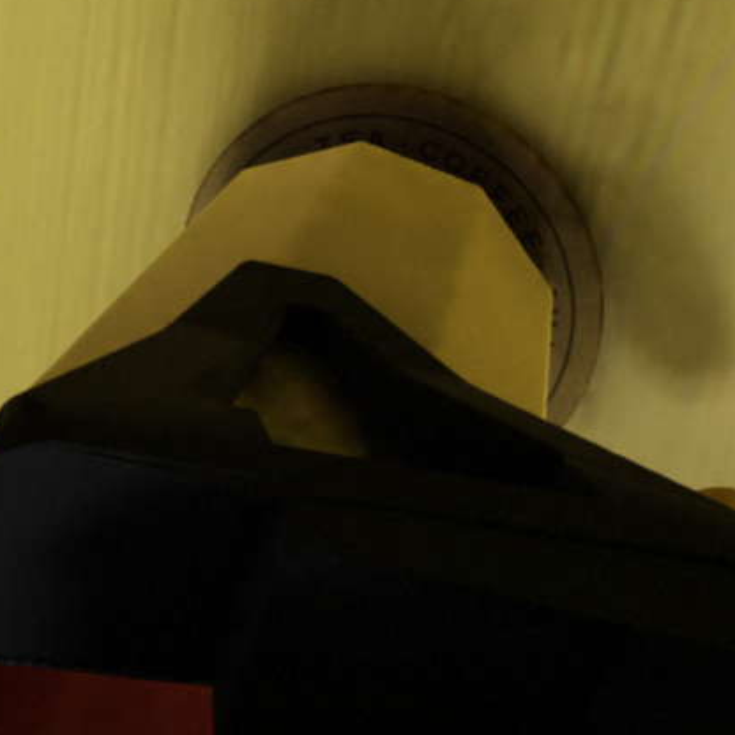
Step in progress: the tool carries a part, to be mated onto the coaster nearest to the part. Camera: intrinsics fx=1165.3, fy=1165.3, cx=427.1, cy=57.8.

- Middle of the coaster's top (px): [382, 300]
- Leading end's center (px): [360, 327]
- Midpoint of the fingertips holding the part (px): [207, 517]
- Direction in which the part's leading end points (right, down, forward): [0.15, -0.23, 0.96]
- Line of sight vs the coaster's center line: 27.3°
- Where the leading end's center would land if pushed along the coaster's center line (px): [383, 291]
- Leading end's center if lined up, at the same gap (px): [359, 337]
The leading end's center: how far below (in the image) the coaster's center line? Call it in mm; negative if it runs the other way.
-2.3
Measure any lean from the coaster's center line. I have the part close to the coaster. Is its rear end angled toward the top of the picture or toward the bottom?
Bottom
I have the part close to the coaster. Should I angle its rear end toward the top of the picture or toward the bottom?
Top
